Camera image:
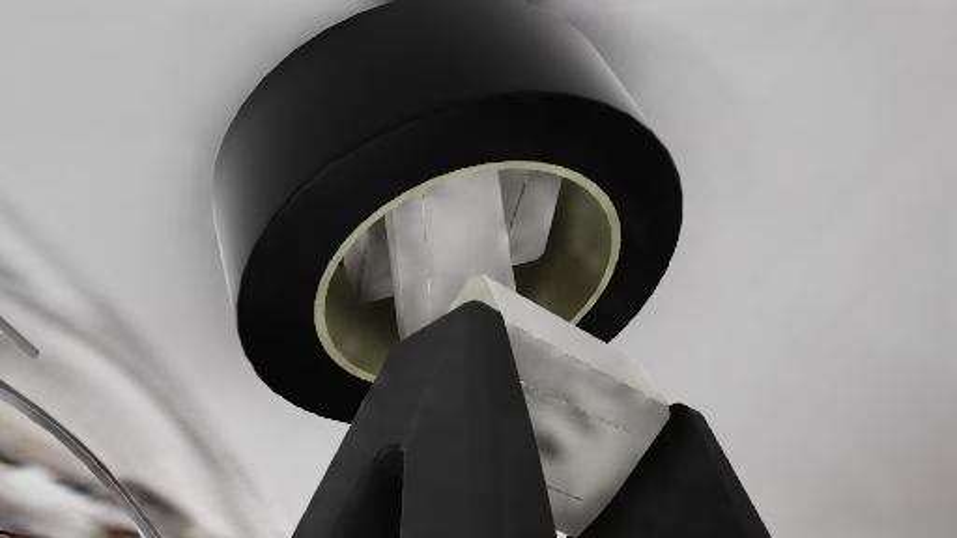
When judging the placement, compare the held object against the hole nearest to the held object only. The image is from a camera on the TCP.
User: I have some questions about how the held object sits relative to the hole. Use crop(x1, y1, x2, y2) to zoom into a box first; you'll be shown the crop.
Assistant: crop(130, 8, 660, 538)
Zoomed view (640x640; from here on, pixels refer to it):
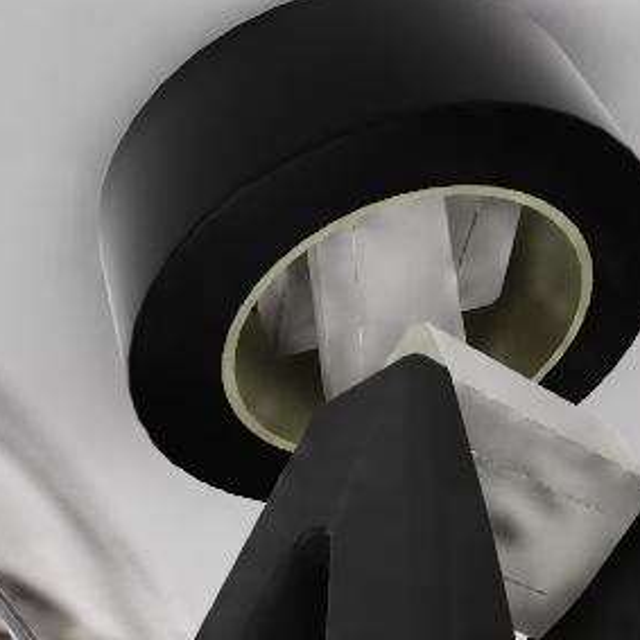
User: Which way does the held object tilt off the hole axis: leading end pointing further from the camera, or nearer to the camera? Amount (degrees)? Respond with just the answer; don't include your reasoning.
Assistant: Further, 15.3°
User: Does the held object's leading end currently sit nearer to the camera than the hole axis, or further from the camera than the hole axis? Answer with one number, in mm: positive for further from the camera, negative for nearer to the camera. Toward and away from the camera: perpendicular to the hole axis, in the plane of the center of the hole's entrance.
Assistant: 0
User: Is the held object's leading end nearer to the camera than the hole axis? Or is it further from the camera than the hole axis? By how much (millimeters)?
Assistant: 0 mm
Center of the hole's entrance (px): [414, 337]
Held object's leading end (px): [472, 461]
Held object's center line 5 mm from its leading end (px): [488, 496]
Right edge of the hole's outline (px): [582, 263]
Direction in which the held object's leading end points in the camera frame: [-0.25, -0.52, 0.82]
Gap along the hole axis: 17 mm
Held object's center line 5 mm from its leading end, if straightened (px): [491, 504]
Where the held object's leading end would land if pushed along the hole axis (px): [415, 334]
